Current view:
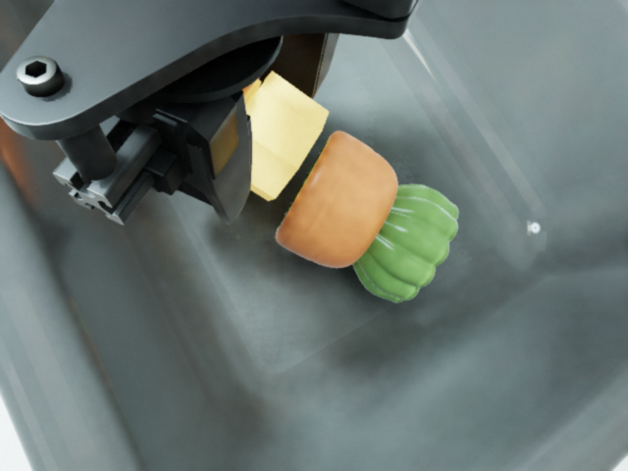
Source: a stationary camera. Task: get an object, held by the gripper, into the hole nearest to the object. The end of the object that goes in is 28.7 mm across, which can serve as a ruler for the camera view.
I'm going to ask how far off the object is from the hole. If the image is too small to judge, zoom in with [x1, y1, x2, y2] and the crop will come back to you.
[180, 40, 390, 250]
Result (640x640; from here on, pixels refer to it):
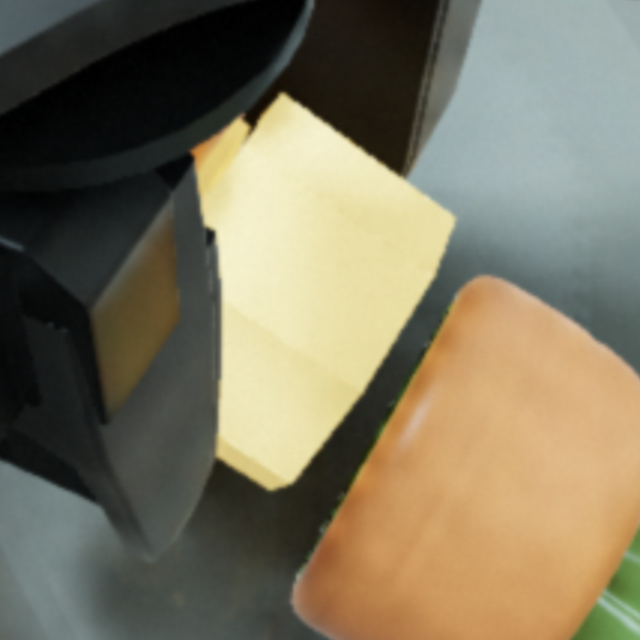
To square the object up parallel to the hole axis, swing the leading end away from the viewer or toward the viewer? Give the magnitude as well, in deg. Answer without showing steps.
8° toward
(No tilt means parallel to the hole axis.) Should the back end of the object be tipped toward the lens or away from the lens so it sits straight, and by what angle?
Away from the lens, 8°
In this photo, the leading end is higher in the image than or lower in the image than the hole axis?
higher
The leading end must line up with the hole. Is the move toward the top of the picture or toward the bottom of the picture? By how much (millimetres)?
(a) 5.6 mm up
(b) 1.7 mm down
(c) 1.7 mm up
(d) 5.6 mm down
d
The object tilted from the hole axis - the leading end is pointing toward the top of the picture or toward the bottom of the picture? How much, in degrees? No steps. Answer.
4° down
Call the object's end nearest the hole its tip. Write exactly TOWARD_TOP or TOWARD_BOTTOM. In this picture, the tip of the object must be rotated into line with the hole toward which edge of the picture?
TOWARD_TOP
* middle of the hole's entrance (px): [377, 438]
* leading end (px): [361, 359]
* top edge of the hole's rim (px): [459, 291]
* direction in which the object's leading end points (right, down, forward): [0.82, 0.52, 0.23]
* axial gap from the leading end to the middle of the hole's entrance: 4.8 mm
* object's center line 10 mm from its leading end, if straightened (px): [267, 304]
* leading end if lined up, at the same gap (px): [331, 412]
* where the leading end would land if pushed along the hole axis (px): [406, 384]
